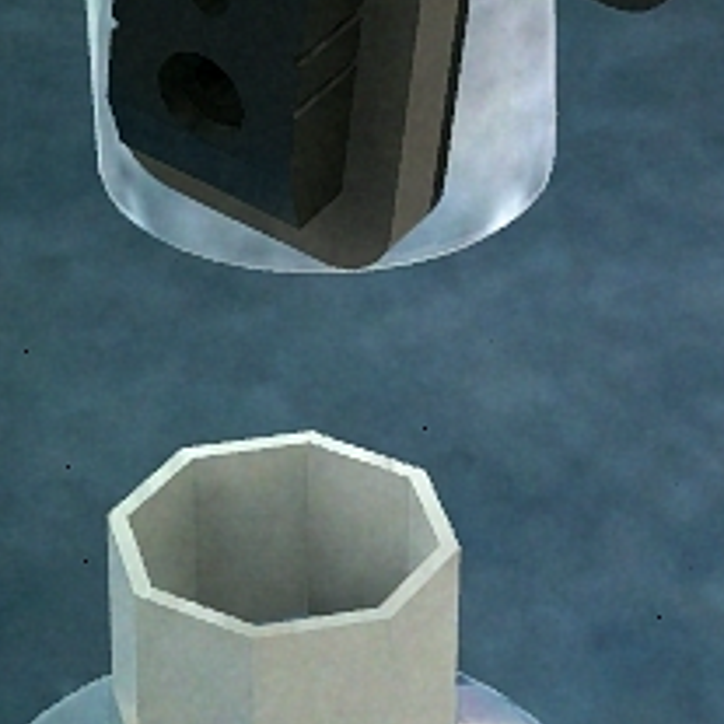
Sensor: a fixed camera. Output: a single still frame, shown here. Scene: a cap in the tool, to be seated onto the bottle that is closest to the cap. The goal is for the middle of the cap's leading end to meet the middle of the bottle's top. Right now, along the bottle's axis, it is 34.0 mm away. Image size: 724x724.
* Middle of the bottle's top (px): (285, 528)
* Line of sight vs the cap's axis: 62°
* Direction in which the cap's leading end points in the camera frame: [-0.04, 0.85, 0.52]
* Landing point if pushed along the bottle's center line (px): (324, 540)
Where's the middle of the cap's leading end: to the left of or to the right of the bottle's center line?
Right
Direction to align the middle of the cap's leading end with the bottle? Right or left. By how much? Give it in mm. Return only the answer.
3.0 mm left
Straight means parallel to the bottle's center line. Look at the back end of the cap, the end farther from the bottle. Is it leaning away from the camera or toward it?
Away
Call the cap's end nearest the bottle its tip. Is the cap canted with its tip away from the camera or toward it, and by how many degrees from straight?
Tip toward the camera, 4°
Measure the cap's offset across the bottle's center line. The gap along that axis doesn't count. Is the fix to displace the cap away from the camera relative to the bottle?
Yes
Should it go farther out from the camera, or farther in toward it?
Farther out from the camera, 1.6 mm.
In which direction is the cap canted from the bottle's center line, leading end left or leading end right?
Right
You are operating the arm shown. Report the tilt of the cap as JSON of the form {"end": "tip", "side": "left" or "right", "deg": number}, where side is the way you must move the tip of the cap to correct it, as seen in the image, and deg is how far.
{"end": "tip", "side": "left", "deg": 3}
